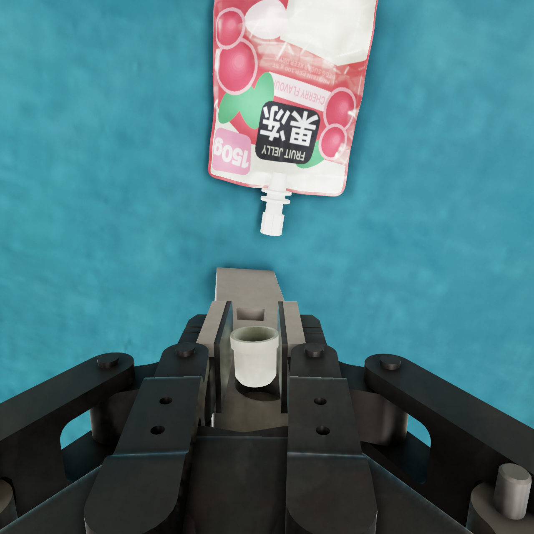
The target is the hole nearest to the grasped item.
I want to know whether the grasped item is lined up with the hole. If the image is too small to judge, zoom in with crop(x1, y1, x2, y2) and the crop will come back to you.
crop(180, 320, 300, 440)
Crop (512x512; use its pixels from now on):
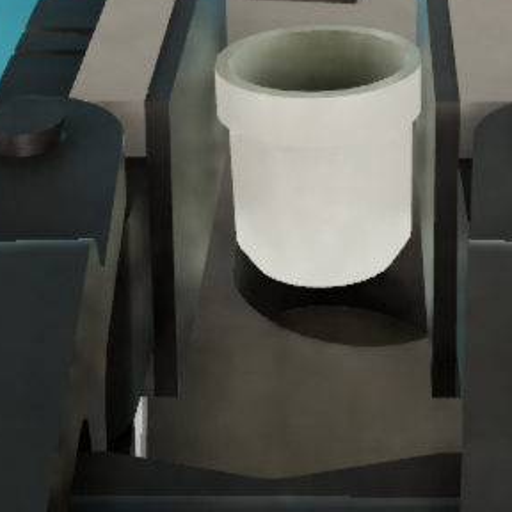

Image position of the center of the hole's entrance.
(352, 273)

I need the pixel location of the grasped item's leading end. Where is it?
(324, 253)

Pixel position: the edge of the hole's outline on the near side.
(346, 345)

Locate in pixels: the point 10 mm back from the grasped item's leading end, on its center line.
(321, 138)

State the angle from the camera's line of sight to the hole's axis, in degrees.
58

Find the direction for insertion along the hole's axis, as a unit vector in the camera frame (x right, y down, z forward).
[-0.10, 0.95, 0.30]

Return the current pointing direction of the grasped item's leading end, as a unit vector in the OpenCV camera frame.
[0.02, 0.98, 0.20]

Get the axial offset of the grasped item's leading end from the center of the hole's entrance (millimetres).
4.0

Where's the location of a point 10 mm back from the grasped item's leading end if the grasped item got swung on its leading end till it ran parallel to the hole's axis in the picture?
(335, 144)

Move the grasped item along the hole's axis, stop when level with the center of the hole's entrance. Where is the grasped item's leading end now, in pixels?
(319, 296)

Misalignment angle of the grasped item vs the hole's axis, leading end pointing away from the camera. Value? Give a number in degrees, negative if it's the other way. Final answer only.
-6

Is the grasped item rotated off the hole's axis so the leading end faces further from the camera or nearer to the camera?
Nearer

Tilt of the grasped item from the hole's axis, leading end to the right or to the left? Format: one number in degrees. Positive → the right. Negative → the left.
+7

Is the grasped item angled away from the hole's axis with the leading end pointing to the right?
Yes

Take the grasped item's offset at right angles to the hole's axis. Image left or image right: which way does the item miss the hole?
Image left

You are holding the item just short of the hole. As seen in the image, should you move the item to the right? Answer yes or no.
Yes

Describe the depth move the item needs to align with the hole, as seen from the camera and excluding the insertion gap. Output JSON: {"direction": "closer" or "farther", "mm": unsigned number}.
{"direction": "farther", "mm": 3.9}
